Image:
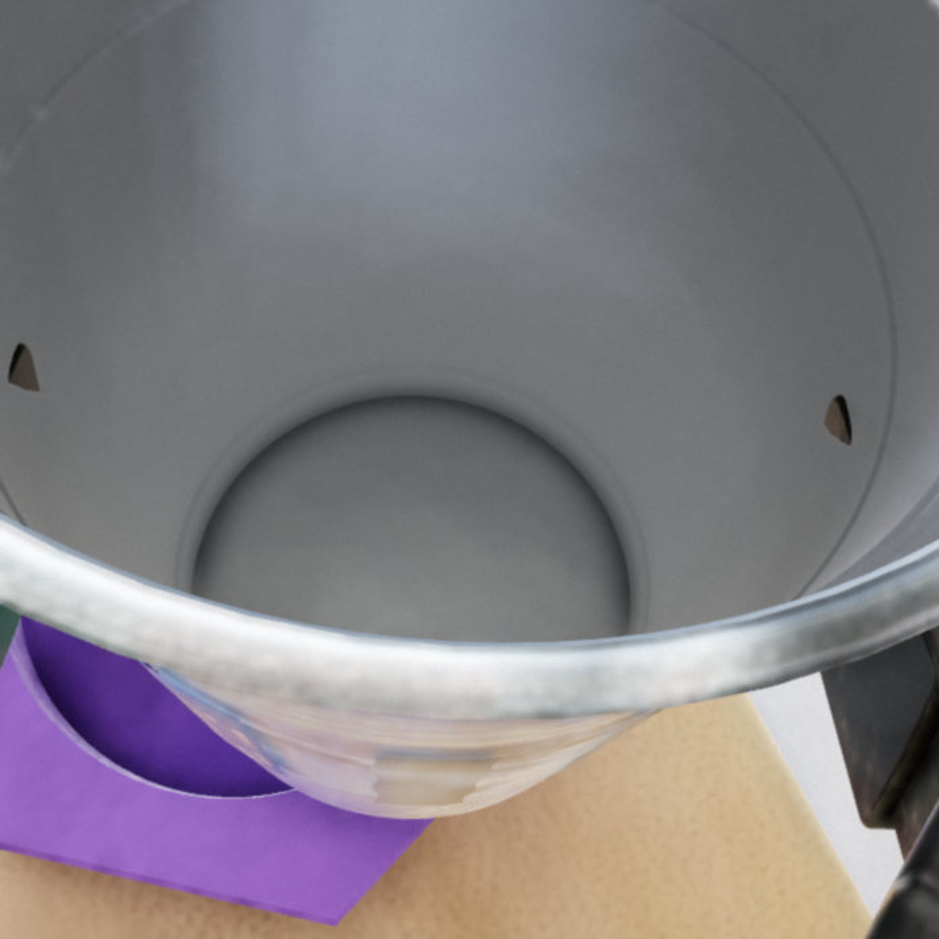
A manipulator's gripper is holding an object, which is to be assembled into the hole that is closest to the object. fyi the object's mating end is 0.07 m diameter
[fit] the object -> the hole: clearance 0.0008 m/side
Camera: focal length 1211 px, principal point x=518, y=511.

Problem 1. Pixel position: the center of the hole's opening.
x=242, y=560
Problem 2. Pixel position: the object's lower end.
x=414, y=593
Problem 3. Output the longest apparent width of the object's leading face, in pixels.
447 px
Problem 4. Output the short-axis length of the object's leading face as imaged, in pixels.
421 px
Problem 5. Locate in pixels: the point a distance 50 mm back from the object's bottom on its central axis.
x=428, y=445
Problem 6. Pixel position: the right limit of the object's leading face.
x=633, y=593
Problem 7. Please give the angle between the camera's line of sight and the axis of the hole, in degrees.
10°
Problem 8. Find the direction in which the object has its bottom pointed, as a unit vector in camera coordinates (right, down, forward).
[-0.11, 0.39, 0.91]
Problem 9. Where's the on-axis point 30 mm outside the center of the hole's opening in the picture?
x=236, y=520
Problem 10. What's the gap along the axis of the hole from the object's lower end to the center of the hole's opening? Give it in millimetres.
Hard to tell from nearly end-on: probably 3 to 24 mm. A look from the side would settle it.
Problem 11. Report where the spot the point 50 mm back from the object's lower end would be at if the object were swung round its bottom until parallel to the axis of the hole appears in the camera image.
x=465, y=524
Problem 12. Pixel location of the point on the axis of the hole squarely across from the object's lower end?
x=240, y=549
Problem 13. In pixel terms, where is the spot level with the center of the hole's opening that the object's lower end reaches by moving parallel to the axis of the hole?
x=408, y=602
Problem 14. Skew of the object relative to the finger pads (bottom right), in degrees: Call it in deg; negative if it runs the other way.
-1
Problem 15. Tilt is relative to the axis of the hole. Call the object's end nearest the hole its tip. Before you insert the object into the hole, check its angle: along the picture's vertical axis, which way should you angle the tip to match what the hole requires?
Up
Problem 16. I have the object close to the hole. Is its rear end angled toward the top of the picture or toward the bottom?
Top
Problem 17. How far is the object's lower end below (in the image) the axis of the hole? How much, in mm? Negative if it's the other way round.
6
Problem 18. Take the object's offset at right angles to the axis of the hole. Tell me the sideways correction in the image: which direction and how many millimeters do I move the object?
Left, 26 mm
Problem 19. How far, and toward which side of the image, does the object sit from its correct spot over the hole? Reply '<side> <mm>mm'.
right 26mm
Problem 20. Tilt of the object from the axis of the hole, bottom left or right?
Right
